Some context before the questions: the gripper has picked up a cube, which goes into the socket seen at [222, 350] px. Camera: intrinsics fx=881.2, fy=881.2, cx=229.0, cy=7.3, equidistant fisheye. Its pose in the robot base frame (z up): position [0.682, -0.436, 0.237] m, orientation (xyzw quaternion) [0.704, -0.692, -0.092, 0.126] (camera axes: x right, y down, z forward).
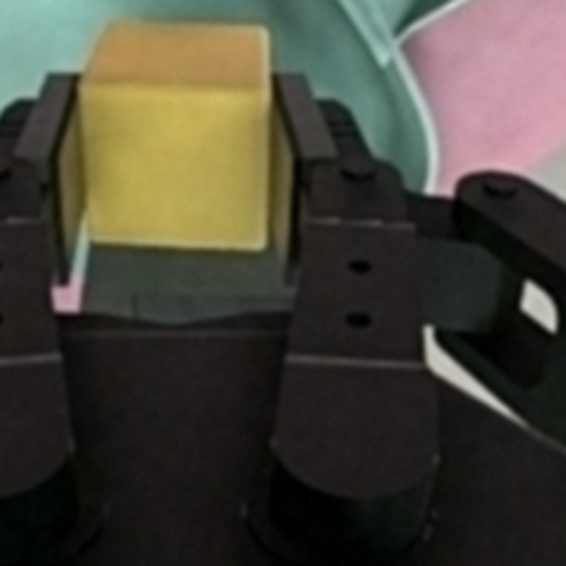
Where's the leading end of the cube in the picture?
(182, 203)

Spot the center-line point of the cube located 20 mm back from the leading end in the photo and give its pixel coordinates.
(181, 109)

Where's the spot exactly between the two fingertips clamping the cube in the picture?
(176, 137)

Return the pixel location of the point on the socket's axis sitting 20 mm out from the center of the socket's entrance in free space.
(224, 261)

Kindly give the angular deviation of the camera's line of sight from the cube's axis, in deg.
60

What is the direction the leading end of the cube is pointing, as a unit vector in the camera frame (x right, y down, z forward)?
[-0.02, 0.95, 0.30]

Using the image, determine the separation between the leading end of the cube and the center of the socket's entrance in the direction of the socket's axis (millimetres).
19.2

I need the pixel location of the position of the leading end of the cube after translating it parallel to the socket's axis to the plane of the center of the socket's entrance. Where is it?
(182, 284)

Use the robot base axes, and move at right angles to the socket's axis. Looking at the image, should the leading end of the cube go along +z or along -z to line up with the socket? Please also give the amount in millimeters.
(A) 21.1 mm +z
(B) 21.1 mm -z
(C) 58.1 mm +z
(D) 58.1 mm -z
A

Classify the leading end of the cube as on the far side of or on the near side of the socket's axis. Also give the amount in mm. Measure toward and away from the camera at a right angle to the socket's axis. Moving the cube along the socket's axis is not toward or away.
20.9 mm to the far side

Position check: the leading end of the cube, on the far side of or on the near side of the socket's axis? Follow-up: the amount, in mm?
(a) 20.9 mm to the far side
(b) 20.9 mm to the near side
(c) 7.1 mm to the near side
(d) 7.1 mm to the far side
a

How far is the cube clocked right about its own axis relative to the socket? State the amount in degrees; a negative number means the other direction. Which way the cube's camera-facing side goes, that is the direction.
-5

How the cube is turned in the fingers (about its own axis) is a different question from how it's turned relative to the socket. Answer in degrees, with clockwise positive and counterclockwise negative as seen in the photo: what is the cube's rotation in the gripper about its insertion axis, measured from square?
+4°

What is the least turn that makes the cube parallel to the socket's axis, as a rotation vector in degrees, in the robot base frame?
[0, 0, 0]

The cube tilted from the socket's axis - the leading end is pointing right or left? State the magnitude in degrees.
0 degrees

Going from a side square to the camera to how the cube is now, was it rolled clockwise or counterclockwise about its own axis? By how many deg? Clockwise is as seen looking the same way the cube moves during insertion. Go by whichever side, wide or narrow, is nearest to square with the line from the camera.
4 degrees clockwise
